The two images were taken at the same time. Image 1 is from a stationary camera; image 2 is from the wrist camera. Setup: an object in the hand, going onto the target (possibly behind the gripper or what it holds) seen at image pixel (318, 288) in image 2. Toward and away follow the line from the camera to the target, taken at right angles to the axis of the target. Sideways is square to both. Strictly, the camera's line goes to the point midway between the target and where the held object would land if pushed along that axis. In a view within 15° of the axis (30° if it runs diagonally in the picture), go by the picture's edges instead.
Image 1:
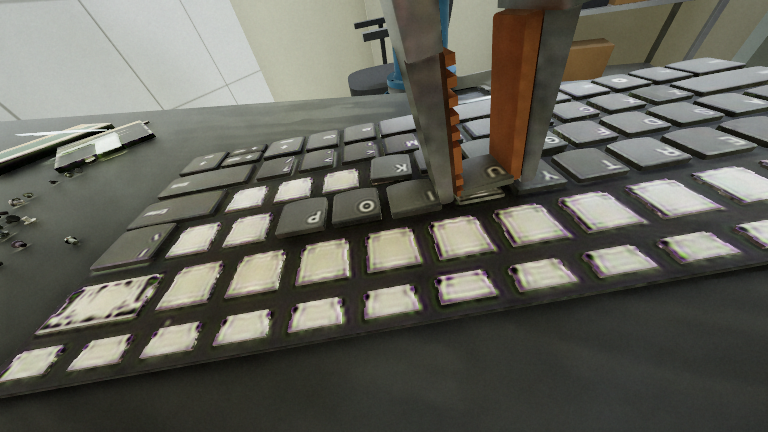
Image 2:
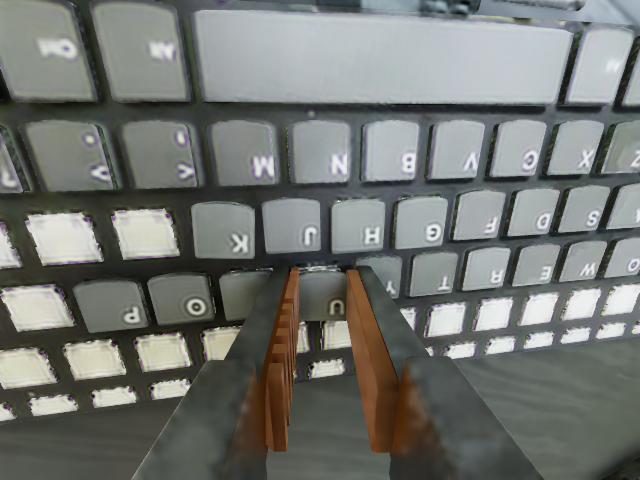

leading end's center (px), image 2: [322, 294]
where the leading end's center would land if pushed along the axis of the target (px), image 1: [476, 185]
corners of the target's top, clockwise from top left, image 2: [294, 270], [341, 266], [340, 304], [297, 309]
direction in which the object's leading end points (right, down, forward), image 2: [-0.01, -0.30, 0.95]
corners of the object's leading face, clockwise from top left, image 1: [446, 169], [492, 156], [514, 182], [460, 196]
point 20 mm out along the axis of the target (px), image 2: [330, 331]
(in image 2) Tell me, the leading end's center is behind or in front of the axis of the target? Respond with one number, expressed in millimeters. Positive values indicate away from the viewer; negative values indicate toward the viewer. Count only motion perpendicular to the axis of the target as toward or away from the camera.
0
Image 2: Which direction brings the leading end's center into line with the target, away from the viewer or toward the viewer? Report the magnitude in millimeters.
0 mm
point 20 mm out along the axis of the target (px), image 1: [482, 124]
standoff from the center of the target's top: 4 mm
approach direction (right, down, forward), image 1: [0.15, 0.71, 0.68]
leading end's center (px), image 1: [477, 175]
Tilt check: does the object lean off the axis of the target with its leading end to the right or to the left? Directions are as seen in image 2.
right
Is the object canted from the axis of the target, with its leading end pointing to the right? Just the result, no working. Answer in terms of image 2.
yes
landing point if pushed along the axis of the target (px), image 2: [320, 288]
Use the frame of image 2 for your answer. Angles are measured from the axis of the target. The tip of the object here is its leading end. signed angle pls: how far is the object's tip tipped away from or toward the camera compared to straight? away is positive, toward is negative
+3°
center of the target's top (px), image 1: [474, 185]
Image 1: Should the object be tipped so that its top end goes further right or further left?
right
